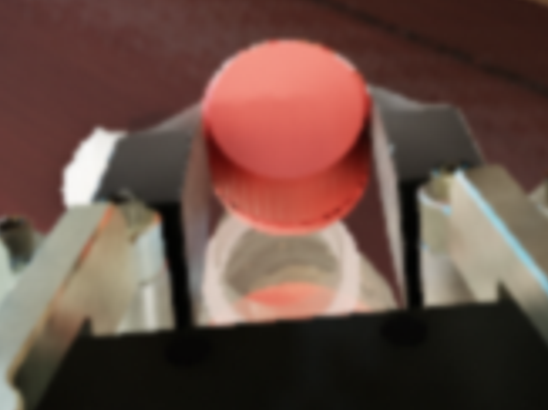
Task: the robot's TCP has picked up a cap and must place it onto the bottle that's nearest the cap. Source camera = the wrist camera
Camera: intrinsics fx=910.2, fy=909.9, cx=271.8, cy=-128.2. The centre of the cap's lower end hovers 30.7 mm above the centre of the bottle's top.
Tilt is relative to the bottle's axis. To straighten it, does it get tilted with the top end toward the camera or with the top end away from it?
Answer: Top away

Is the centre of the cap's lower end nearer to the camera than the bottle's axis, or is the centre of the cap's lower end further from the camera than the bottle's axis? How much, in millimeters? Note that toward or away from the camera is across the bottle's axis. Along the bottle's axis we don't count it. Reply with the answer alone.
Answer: further, 5.4 mm

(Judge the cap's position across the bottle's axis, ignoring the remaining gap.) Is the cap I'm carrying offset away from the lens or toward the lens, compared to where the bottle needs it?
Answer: It's offset away from the lens.

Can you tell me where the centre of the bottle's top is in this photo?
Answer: (280, 268)

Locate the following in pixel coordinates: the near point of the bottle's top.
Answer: (289, 351)

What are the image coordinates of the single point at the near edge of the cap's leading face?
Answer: (299, 235)

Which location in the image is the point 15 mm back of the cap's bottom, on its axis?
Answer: (286, 113)

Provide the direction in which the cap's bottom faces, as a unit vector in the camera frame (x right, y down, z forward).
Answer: [0.05, 0.72, 0.69]

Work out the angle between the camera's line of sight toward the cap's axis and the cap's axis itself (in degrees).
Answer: 29 deg

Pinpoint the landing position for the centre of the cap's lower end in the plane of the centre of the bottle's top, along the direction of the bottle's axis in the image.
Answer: (298, 241)

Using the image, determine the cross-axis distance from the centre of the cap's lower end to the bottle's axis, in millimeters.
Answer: 6.9 mm
